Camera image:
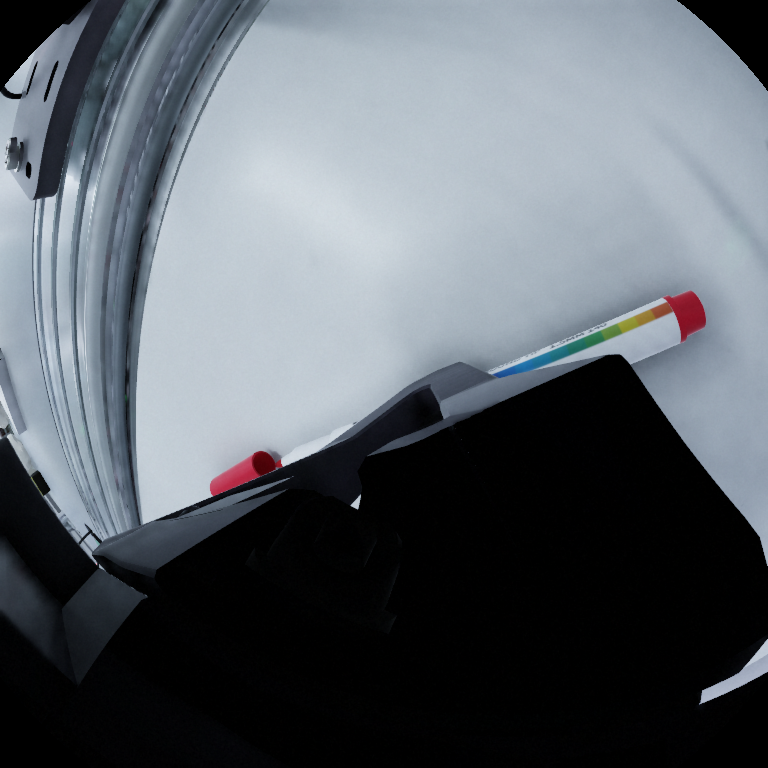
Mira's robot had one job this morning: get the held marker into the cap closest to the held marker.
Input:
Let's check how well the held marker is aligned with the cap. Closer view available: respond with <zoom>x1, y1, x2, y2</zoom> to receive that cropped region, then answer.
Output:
<zoom>230, 420, 330, 520</zoom>
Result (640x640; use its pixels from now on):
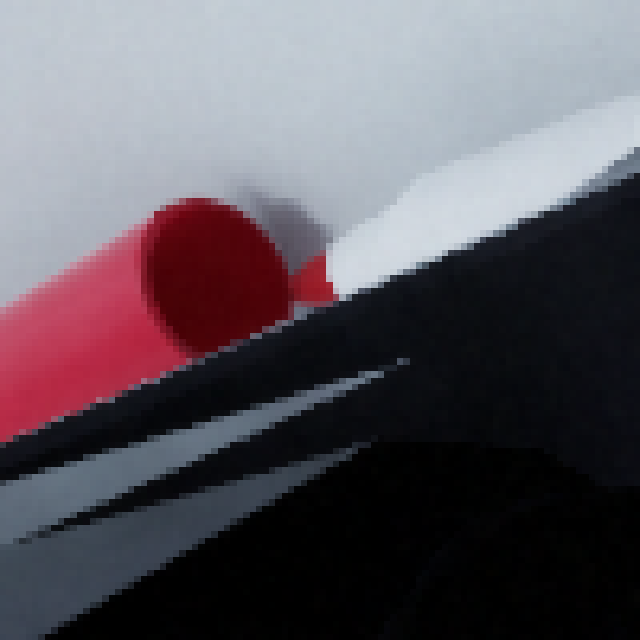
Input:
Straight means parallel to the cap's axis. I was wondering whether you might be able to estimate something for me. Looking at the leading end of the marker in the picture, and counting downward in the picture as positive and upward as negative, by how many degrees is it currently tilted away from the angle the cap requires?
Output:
-7°
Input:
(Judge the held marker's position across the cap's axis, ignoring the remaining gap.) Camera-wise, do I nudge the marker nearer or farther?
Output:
nearer
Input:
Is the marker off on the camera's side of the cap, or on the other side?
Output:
the other side
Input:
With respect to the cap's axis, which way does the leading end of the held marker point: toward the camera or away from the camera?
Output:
away
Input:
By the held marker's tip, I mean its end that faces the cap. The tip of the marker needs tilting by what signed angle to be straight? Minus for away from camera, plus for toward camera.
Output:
+3°
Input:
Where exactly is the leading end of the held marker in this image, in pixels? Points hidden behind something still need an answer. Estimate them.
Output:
(294,290)
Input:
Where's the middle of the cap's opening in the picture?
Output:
(218,284)
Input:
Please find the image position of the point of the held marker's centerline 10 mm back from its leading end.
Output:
(393,260)
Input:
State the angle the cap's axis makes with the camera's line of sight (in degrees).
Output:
37
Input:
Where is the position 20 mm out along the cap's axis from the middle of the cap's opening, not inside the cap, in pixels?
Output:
(416,167)
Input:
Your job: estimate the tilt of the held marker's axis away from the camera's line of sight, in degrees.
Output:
36
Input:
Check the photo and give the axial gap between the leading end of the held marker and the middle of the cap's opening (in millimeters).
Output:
1
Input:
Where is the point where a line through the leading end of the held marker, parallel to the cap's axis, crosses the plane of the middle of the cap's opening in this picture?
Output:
(286,295)
